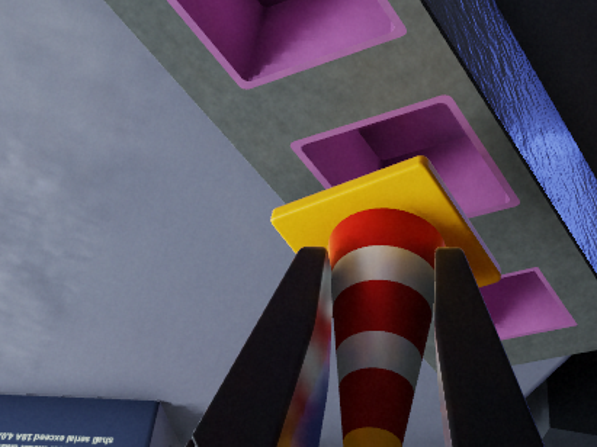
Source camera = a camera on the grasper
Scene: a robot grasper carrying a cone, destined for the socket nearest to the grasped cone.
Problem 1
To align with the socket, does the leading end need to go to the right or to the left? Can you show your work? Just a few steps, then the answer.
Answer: Leading end at (387, 239), socket at (406, 174)
Gap along the axis ≈ 20.2 mm
Pushed straight in, it lands at (394, 146)
Its miss has a component of 13.7 px to the left
Scale that way ≈ 5.52 px/mm
Offset = 13.7 / 5.52 = 2.5 mm
Answer: right
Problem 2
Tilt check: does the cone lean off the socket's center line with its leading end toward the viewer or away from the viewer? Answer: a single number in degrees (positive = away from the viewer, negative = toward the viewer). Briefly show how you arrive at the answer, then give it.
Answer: If it were straight, the cone would be seen about 54° from end-on
It's seen about 46° from end-on
Its tail end leans 54 - 46 = 8° toward the viewer, so its leading end points away from the viewer
Answer: 8
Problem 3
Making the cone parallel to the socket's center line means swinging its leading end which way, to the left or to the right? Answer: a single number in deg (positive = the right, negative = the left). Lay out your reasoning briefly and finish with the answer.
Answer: Leading end at (387, 239)
30 mm back along its center line: (375, 400)
If it were straight, that would be at (374, 417)
The difference has a component of 0.7 px to the right
At about 7.26 px/mm, that's 0.7 / 7.26 = 0.1 mm
Its tail end leans asin(0.1 / 30) = 0° that way
Answer: 0
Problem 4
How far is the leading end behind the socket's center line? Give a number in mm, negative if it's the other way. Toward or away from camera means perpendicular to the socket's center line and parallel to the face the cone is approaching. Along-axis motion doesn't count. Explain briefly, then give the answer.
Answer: Leading end at (387, 239), socket at (406, 174)
Gap along the axis ≈ 20.2 mm
Pushed straight in, it lands at (394, 146)
Its miss has a component of 27.2 px toward the viewer
Scale that way ≈ 3.62 px/mm
Offset = 27.2 / 3.62 = 7.5 mm
Answer: -7.5
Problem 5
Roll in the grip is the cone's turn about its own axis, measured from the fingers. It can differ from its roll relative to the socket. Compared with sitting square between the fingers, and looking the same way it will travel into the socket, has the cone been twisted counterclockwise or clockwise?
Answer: counterclockwise
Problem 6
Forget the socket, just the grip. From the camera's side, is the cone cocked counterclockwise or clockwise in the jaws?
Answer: counterclockwise
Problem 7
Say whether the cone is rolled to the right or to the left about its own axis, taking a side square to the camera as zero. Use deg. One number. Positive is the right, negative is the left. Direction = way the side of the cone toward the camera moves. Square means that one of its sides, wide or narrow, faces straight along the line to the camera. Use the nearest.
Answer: -32
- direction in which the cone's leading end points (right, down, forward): [0.09, -0.55, 0.83]
